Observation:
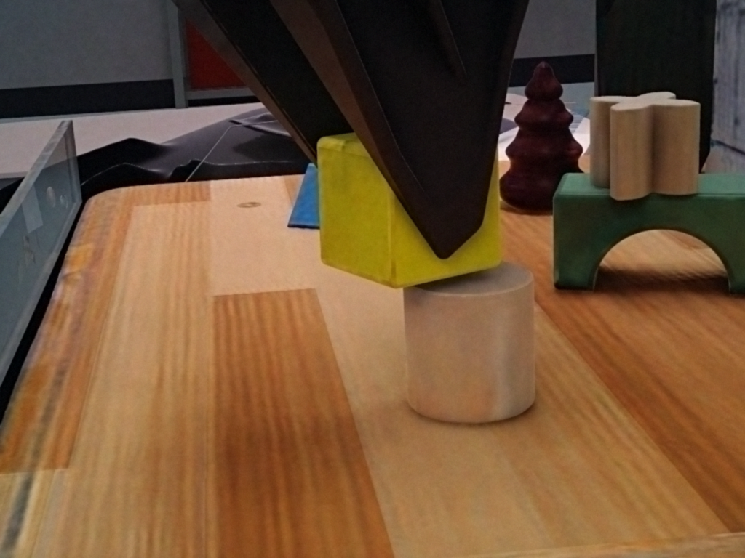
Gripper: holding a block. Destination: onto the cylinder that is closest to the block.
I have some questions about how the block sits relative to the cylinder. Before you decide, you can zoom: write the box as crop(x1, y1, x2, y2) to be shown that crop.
crop(250, 90, 610, 450)
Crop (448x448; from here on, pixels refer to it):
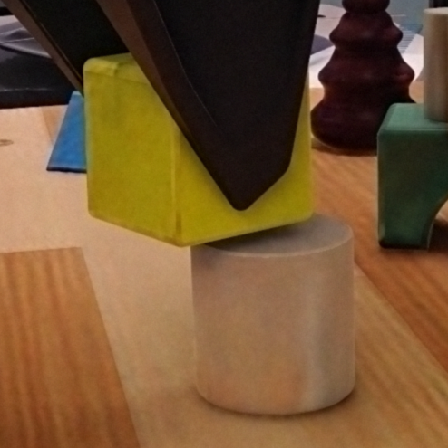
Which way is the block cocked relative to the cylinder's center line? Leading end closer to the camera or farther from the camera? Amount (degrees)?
Closer, 1°
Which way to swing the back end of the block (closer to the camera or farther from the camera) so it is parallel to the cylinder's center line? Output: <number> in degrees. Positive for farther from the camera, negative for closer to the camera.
-1
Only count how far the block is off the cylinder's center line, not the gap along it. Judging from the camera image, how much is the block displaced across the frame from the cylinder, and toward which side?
12.7 mm toward the left
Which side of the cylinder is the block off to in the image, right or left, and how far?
Left, 12.7 mm
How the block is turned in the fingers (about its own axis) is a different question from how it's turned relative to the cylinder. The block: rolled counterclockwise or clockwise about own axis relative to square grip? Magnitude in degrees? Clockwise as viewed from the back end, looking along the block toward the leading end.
Counterclockwise, 5°
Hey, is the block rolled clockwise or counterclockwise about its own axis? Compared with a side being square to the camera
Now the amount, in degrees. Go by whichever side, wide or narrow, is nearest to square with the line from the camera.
Counterclockwise, 34°
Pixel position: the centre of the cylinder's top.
(271, 230)
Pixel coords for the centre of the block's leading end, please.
(199, 219)
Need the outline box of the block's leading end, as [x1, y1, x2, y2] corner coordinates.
[86, 191, 315, 250]
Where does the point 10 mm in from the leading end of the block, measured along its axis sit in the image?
(197, 164)
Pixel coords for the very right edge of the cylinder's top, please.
(353, 227)
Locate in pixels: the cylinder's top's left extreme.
(189, 232)
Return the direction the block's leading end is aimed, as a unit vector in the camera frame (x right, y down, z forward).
[0.05, 0.97, 0.26]
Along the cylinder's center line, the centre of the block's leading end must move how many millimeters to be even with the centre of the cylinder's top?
2.2 mm
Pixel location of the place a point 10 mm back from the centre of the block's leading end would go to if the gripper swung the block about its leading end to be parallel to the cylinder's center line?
(197, 164)
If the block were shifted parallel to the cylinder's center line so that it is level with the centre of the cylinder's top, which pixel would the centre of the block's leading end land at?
(199, 231)
